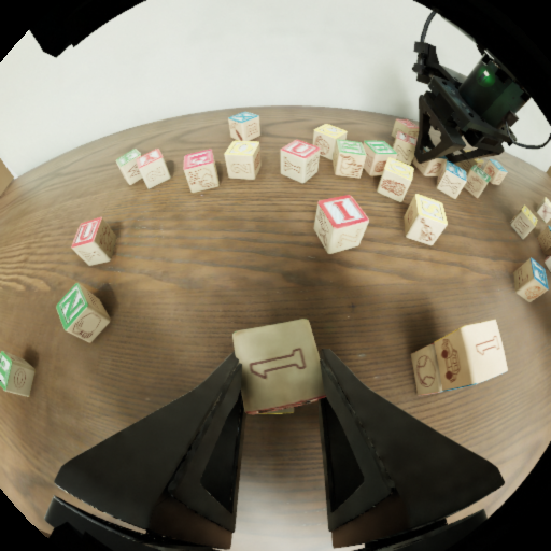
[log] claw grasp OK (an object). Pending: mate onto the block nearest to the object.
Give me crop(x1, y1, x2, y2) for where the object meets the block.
crop(200, 320, 340, 460)
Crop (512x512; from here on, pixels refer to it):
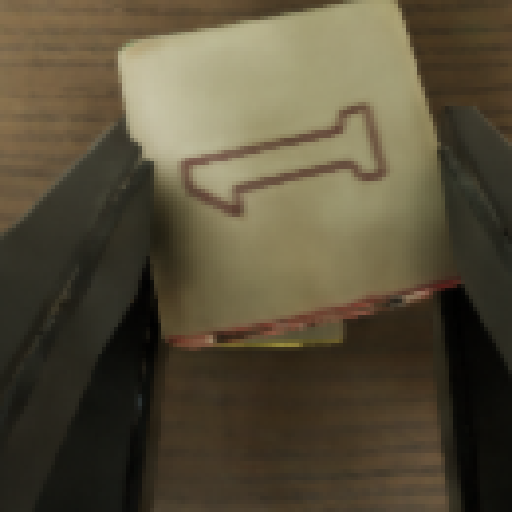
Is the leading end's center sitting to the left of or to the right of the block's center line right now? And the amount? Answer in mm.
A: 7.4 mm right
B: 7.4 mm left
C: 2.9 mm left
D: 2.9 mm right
A
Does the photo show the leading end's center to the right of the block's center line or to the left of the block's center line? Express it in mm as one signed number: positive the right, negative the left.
7.4
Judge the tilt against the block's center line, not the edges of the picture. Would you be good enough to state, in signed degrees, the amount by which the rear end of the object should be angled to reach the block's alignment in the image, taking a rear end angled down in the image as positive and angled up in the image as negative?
+4°
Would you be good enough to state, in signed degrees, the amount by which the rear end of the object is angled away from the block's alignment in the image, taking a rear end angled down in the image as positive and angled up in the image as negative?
-4°
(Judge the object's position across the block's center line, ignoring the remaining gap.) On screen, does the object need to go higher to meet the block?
No
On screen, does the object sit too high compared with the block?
Yes
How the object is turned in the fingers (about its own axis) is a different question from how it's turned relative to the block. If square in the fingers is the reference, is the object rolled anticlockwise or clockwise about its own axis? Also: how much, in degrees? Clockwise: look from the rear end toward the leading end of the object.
12° anticlockwise
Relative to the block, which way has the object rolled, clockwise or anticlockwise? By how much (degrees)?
10° anticlockwise
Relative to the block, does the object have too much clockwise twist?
No.
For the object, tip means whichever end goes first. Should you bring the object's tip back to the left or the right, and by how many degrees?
The right, 2°
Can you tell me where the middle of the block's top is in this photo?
(228, 237)
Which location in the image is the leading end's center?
(282, 213)
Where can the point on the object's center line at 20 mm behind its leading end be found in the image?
(287, 181)
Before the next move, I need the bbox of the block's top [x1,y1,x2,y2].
[121, 124, 341, 346]
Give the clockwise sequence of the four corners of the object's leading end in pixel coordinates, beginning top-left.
(150, 123), (364, 83), (421, 300), (191, 349)
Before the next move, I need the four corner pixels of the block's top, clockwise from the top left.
(123, 129), (330, 124), (341, 344), (121, 346)
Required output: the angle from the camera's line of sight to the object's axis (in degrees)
10
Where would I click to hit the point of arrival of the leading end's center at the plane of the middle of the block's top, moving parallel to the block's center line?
(283, 219)
